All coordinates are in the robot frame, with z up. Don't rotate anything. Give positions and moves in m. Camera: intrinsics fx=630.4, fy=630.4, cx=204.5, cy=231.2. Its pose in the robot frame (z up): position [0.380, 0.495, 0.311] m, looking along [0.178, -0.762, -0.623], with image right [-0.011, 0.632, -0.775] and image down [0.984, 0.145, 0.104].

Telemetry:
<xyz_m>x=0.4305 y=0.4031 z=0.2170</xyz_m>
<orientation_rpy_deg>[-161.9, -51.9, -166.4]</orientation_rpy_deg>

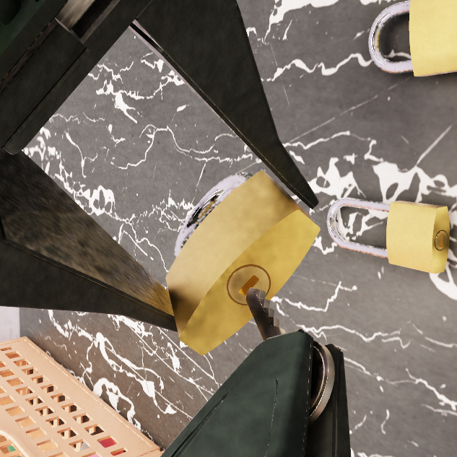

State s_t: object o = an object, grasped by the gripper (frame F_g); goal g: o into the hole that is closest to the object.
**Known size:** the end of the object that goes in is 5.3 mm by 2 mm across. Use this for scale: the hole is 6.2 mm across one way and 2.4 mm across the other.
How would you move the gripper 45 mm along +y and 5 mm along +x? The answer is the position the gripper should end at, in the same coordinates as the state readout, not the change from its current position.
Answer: x=0.4355 y=0.4481 z=0.2170
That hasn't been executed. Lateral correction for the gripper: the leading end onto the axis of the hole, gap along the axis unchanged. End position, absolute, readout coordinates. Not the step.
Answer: x=0.4341 y=0.4037 z=0.2147
